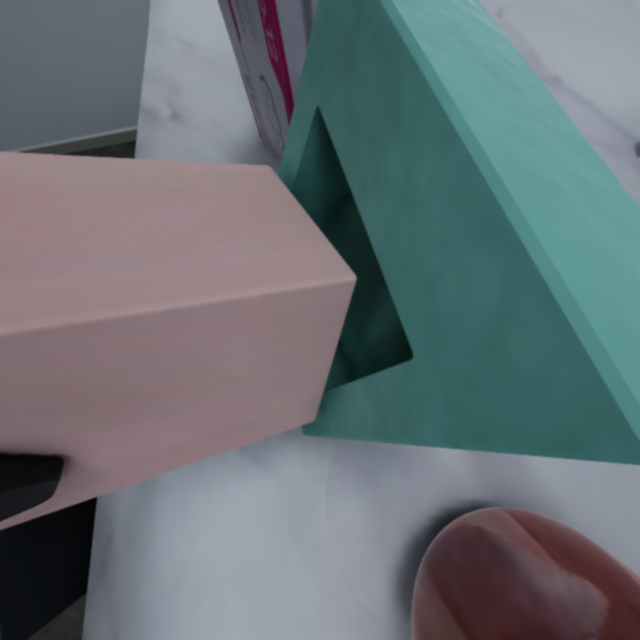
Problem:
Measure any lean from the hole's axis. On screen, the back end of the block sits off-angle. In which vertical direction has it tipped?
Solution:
Down

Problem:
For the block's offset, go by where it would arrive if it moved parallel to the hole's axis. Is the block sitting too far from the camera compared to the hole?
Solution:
Yes

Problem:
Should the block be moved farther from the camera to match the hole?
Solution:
No

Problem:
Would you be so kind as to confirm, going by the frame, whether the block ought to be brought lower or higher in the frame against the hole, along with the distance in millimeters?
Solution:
Higher, 3.1 mm

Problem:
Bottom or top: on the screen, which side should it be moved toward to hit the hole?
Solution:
top

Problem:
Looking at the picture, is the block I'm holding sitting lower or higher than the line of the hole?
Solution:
lower

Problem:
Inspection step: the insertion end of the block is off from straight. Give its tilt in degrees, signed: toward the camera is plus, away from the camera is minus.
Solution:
2.3°

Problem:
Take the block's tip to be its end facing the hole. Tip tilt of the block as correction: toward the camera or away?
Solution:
As correction, the tip should be tilted 2.3° away from the camera.

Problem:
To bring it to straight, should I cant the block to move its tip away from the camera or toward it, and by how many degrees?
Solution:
Tip away from the camera, 2.3°
